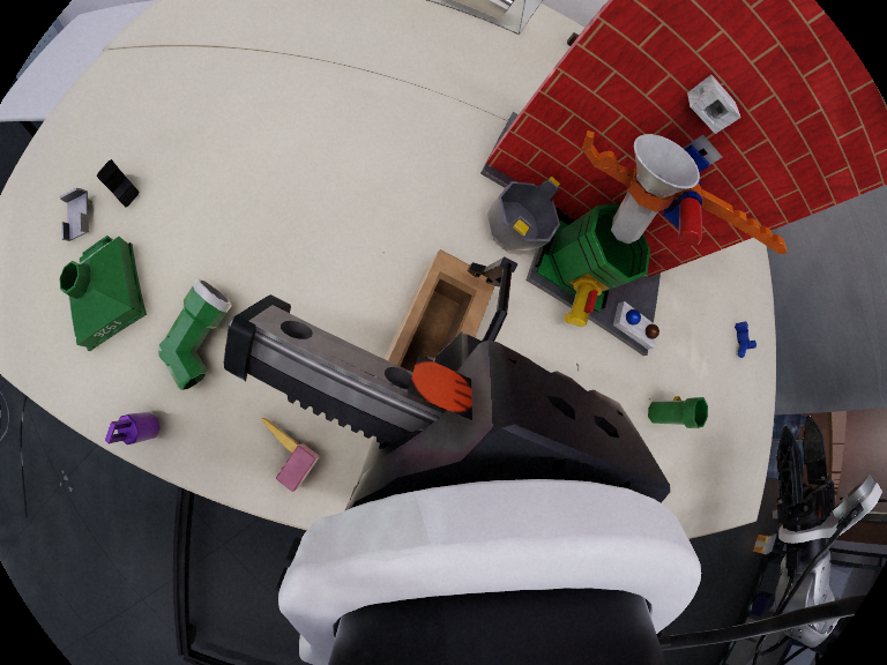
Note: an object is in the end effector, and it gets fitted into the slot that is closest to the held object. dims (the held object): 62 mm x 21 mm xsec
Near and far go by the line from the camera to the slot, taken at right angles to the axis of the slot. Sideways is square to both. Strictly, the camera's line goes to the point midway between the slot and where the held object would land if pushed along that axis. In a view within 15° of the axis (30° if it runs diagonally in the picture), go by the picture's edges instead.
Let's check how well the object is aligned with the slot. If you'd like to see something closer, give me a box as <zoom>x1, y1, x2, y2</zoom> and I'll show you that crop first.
<zoom>340, 220, 570, 450</zoom>
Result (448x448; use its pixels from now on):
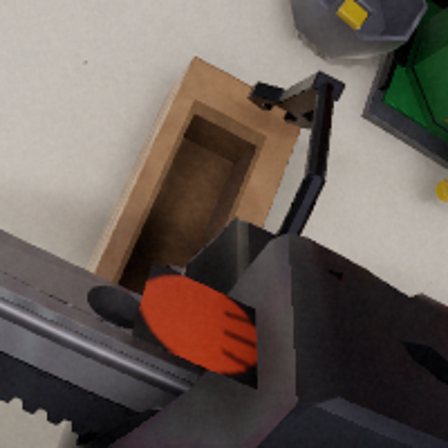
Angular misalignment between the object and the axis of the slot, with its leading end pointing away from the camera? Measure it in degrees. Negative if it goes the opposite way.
+16
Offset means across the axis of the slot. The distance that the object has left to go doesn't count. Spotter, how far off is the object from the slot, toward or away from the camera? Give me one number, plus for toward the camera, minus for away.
-12.2 mm
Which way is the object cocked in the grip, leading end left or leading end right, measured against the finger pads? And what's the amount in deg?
0°
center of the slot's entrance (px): [188, 217]
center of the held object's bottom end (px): [236, 195]
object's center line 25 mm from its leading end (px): [250, 197]
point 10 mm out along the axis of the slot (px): [197, 212]
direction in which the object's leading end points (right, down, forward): [-0.10, -0.06, 0.99]
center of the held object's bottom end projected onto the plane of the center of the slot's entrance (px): [221, 203]
